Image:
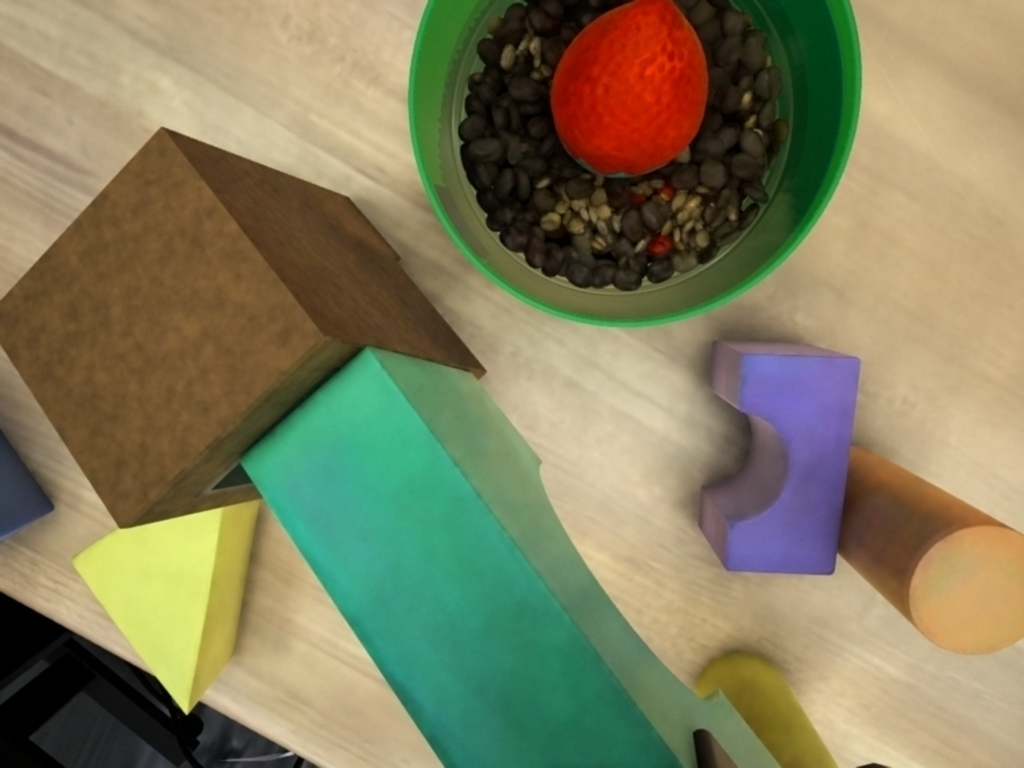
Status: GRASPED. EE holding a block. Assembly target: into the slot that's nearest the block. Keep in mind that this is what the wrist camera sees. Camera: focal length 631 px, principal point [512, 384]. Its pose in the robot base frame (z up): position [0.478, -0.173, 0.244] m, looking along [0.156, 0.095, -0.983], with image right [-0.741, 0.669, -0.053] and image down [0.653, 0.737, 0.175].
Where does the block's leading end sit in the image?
[378, 405]
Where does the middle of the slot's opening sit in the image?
[359, 427]
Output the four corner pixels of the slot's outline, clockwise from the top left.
[209, 490], [336, 372], [457, 386], [372, 461]
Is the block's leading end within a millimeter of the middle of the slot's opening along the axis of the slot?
yes
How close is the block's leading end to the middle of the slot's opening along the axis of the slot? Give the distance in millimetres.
0.6 mm
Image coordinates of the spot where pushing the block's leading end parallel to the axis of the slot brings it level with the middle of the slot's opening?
[377, 404]
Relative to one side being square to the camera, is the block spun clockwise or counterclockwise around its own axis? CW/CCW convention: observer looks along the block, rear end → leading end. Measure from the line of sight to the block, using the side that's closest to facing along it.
counterclockwise
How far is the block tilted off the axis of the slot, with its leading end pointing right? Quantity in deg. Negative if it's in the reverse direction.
1
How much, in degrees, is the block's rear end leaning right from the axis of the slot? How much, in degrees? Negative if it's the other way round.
-1
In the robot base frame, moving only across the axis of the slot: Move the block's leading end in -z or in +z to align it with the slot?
-z
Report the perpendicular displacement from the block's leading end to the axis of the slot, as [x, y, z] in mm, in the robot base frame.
[9.6, 1.2, -4.1]
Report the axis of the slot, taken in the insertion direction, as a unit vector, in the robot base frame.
[0.00, -0.96, -0.28]
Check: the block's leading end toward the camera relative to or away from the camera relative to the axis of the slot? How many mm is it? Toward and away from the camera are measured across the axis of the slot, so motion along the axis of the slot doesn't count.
7.5 mm toward
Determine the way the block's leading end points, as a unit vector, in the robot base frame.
[-0.02, -0.96, -0.28]
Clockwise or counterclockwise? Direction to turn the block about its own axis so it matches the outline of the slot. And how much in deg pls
1° counterclockwise
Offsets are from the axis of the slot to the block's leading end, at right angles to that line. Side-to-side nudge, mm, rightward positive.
-7.4 mm
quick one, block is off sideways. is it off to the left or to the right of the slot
to the right
